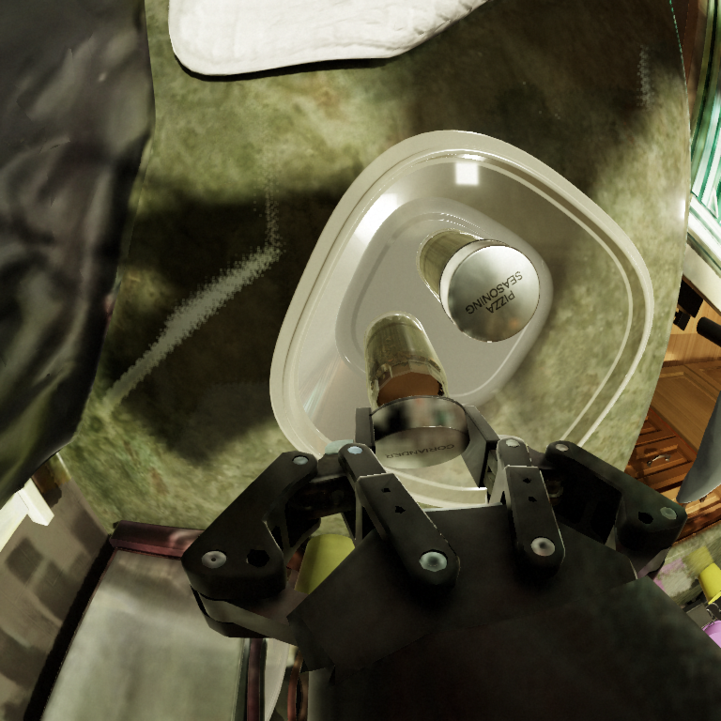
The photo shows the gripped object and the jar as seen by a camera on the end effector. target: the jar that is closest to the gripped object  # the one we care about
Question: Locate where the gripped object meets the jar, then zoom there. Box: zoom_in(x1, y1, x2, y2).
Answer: zoom_in(310, 310, 500, 500)
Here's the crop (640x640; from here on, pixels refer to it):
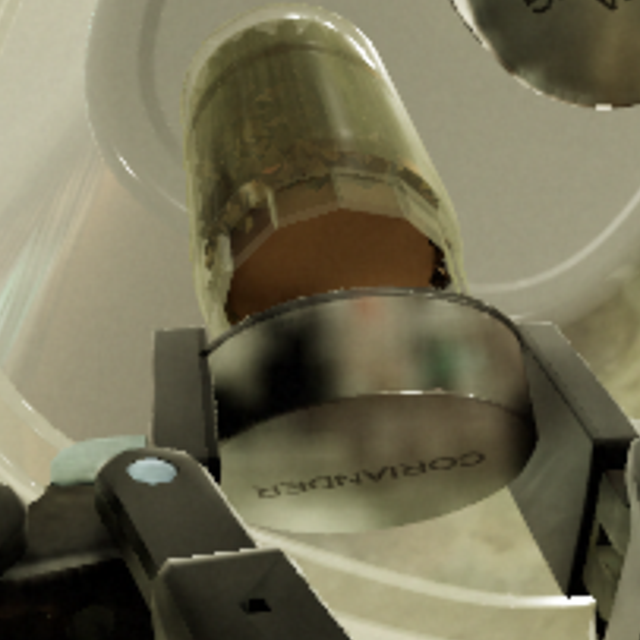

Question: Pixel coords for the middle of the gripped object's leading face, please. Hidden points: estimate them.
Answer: [357, 373]

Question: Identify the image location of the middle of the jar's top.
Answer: [343, 319]

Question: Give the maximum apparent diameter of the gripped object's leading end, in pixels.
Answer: 337 px

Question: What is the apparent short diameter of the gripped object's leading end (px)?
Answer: 161 px

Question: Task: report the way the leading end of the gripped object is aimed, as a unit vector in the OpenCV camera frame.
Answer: [-0.01, -0.79, 0.62]

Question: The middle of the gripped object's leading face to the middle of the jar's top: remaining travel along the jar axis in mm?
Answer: 13.4 mm

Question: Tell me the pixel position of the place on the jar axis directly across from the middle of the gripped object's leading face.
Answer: [357, 373]

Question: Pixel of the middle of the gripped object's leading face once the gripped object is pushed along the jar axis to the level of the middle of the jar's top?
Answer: [343, 319]

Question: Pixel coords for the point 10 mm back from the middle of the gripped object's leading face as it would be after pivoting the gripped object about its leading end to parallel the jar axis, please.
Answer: [369, 419]

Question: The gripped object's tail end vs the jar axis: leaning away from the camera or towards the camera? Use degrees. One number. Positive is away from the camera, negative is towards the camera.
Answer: 26

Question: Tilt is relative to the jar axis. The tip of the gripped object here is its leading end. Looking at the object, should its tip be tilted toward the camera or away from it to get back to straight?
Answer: away

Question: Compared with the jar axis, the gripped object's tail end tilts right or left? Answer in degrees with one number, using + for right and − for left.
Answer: -7
